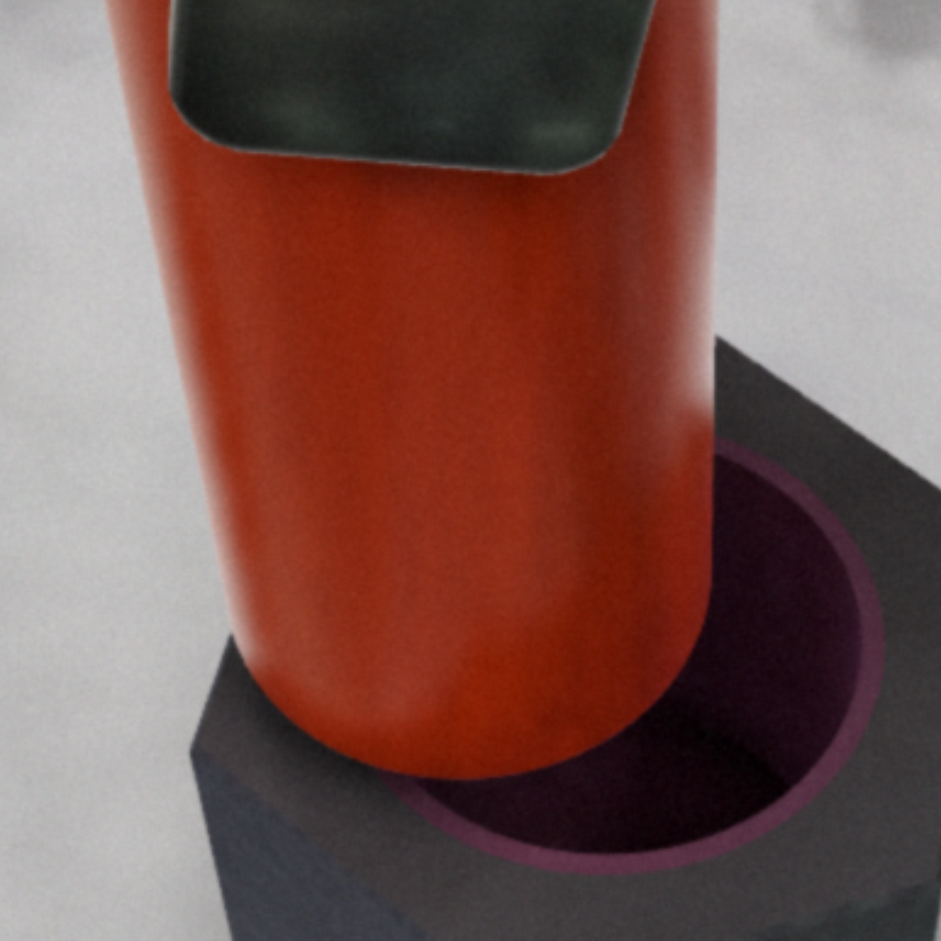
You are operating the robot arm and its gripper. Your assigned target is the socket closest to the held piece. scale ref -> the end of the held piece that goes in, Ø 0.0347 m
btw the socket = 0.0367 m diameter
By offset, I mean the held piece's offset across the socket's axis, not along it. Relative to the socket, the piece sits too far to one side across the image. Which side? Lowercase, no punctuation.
left
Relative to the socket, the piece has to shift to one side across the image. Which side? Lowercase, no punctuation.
right
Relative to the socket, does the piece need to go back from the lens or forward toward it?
Forward toward the lens, 3 mm.
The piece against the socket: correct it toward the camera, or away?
toward the camera
